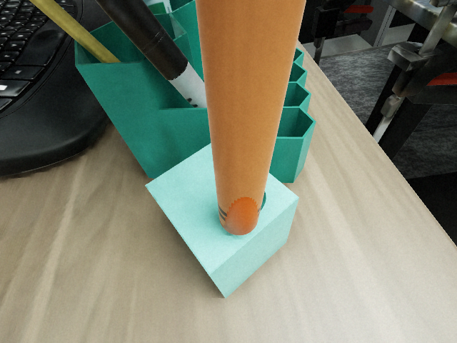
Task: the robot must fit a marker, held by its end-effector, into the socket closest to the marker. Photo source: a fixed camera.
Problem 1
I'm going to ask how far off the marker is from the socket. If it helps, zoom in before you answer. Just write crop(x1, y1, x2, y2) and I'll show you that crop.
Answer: crop(120, 70, 380, 330)
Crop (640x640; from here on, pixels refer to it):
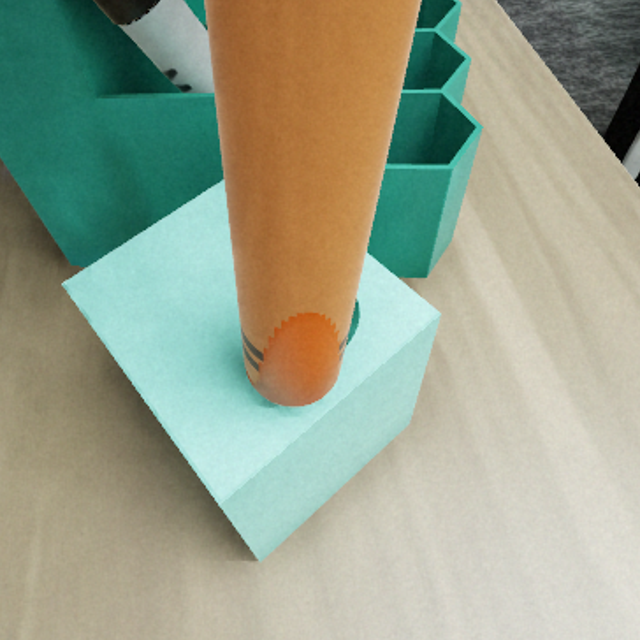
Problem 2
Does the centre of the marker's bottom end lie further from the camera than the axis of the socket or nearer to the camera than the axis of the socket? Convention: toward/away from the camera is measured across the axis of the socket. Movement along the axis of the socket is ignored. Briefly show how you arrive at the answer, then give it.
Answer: Lower end at (292, 362), socket at (301, 311)
Gap along the axis ≈ 2.5 mm
Pushed straight in, it lands at (293, 369)
Its miss has a component of 56.6 px nearer to the camera
Scale that way ≈ 5.58 px/mm
Offset = 56.6 / 5.58 = 10.1 mm
So: Nearer
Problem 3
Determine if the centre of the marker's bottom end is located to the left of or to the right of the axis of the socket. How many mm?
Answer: 2.4 mm left
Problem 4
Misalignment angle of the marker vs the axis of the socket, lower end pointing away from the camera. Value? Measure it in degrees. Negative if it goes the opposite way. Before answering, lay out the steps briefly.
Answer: If it were straight, the marker would be seen about 25° from end-on
It's seen about 25° from end-on
Its upper end leans 25 - 25 = 0°
So: 0
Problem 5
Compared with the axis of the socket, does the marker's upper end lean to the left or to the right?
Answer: Right
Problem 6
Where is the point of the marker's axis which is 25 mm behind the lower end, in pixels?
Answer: (297, 271)
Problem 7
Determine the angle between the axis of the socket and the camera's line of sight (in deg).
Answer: 30
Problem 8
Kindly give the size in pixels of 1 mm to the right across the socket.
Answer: 6.0
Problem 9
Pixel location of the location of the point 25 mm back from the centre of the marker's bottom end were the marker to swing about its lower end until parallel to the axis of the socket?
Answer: (278, 270)
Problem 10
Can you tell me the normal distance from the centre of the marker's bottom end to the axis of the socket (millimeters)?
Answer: 10.4
